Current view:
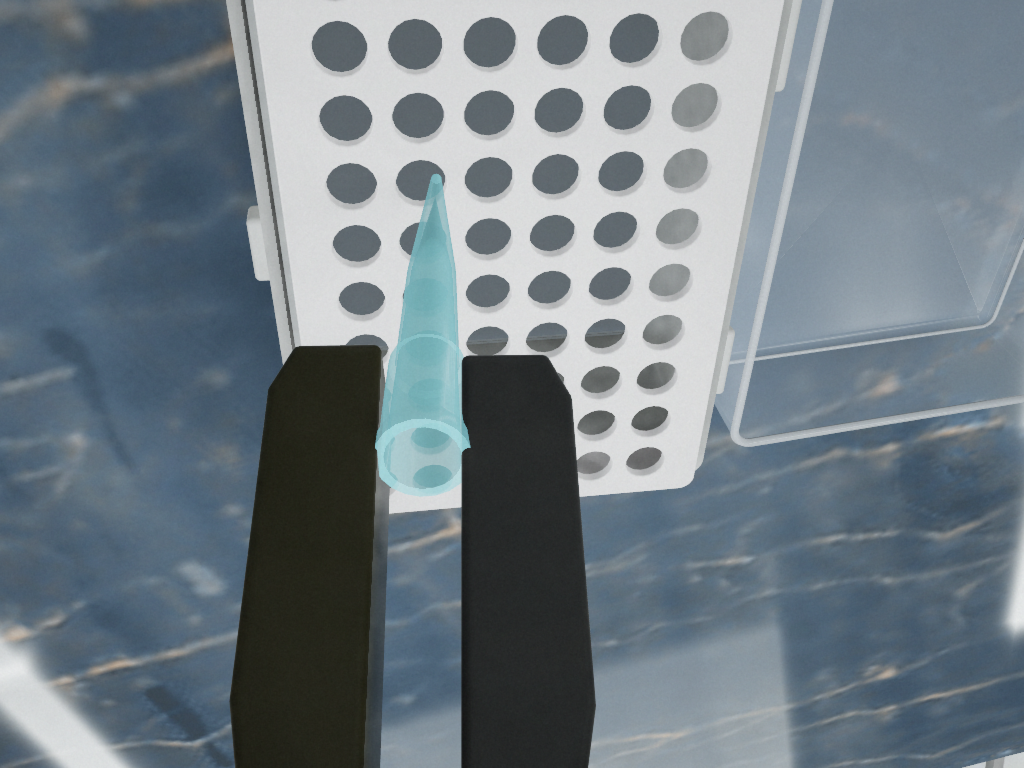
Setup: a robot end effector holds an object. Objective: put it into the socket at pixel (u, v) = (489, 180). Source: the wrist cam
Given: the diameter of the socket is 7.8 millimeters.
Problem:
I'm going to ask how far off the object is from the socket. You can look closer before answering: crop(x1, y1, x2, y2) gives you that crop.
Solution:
crop(340, 50, 590, 300)
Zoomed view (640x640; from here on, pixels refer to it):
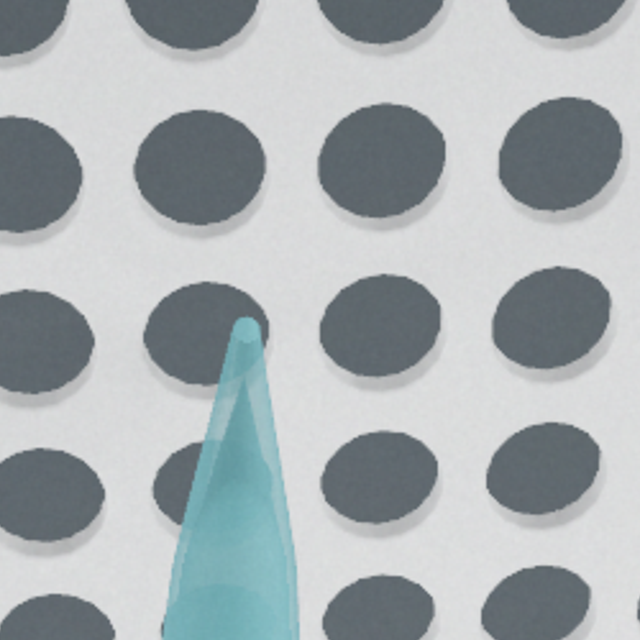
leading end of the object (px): (246, 329)
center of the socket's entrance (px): (383, 335)
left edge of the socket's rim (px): (320, 349)
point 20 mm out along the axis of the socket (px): (428, 503)
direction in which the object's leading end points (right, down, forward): [-0.05, -0.55, 0.83]
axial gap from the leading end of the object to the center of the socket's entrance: 0.3 mm
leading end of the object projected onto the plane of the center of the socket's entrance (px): (246, 327)
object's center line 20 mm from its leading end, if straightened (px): (277, 499)
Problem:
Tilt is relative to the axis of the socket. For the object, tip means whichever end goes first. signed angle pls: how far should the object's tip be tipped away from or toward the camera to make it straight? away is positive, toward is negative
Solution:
-6°
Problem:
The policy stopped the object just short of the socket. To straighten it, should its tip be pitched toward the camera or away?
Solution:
Its tip should be pitched toward the camera.
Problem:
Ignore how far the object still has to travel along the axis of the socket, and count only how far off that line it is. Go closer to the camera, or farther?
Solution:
Farther.
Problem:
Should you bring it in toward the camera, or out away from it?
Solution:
Out away from it
